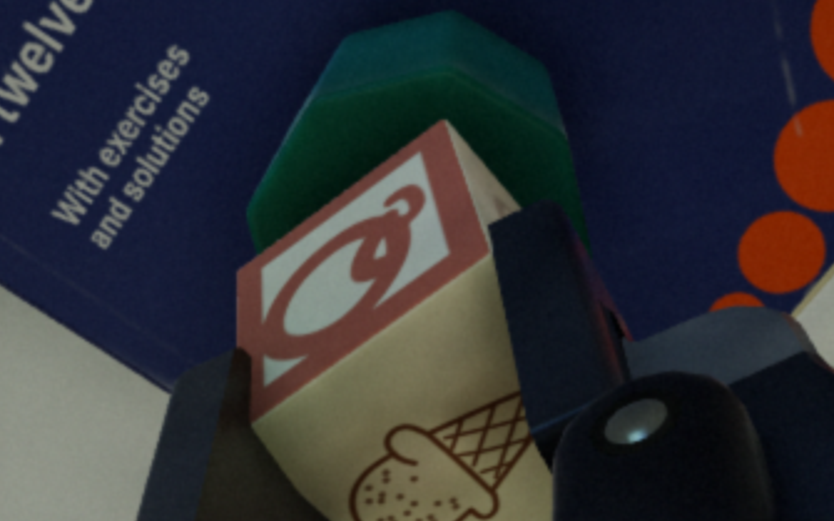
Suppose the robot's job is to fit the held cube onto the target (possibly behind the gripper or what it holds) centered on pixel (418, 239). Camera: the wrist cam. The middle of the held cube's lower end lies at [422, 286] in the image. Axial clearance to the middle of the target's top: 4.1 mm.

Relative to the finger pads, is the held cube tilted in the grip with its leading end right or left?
left

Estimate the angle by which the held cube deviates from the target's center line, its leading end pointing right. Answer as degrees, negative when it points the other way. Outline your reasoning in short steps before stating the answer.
Leading end at [422, 286]
20 mm back along its center line: [448, 393]
If it were straight, that would be at [417, 362]
The difference has a component of 33.6 px right
At about 10.15 px/mm, that's 33.6 / 10.15 = 3.3 mm
Its rear end leans asin(3.3 / 20) = 9° that way, so its leading end points left
So: -9

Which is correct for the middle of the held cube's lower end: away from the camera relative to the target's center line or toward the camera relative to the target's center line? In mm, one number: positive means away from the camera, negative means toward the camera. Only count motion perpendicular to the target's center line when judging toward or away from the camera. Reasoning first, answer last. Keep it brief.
Leading end at [422, 286], target at [418, 239]
Gap along the axis ≈ 4.1 mm
Pushed straight on, it lands at [423, 273]
Its miss has a component of 33.3 px away from the camera
Scale that way ≈ 8.13 px/mm
Offset = 33.3 / 8.13 = 4.1 mm
So: 4.1

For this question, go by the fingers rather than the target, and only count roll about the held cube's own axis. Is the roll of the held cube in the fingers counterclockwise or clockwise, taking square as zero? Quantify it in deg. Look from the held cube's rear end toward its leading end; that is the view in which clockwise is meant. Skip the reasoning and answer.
11° counterclockwise

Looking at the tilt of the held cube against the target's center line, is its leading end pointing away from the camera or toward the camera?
toward

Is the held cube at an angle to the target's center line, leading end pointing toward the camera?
yes

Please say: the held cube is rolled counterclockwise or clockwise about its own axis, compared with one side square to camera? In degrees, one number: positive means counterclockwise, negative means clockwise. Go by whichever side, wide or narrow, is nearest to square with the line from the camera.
25
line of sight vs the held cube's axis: 33°
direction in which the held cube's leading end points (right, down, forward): [-0.14, -0.42, 0.90]
